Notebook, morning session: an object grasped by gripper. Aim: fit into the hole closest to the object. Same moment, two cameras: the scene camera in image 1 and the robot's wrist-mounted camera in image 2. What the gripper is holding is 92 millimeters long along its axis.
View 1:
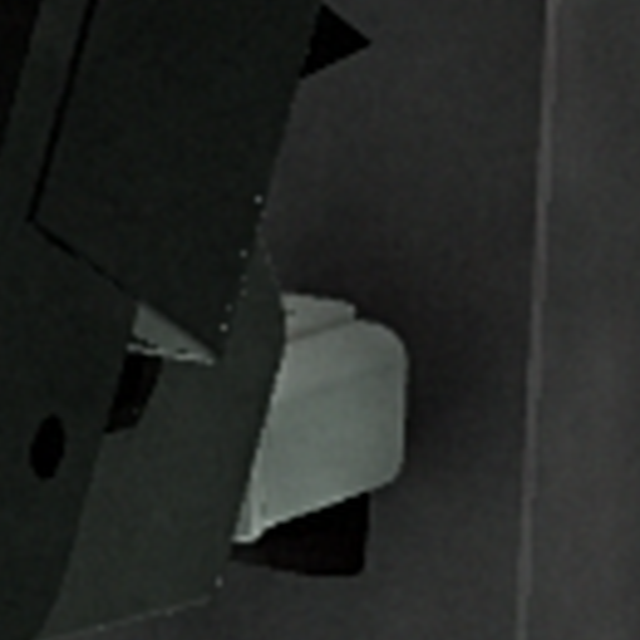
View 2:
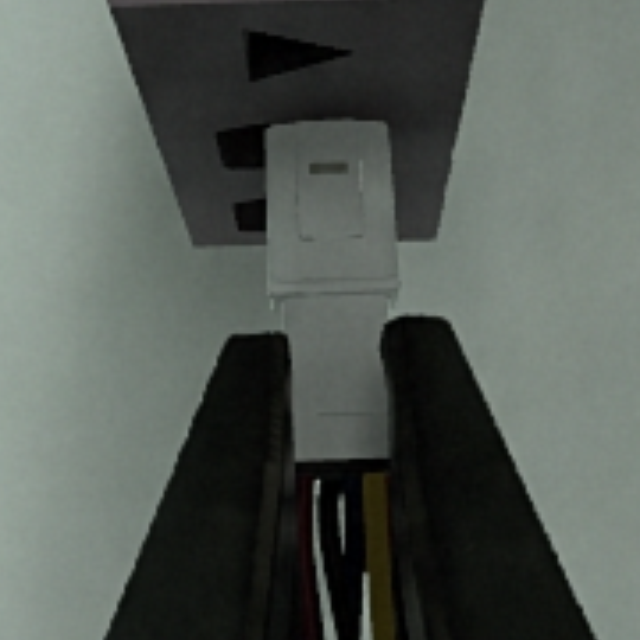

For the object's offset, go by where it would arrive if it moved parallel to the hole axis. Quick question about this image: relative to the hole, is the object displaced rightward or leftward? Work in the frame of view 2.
It's displaced rightward.
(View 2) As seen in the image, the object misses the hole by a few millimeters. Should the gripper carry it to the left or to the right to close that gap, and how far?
To the left, 3 mm
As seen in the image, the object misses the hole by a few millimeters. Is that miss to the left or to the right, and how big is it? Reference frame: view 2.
To the right, 3 mm
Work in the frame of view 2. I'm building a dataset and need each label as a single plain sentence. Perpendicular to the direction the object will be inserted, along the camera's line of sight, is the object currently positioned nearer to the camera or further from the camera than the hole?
It is positioned nearer to the camera.
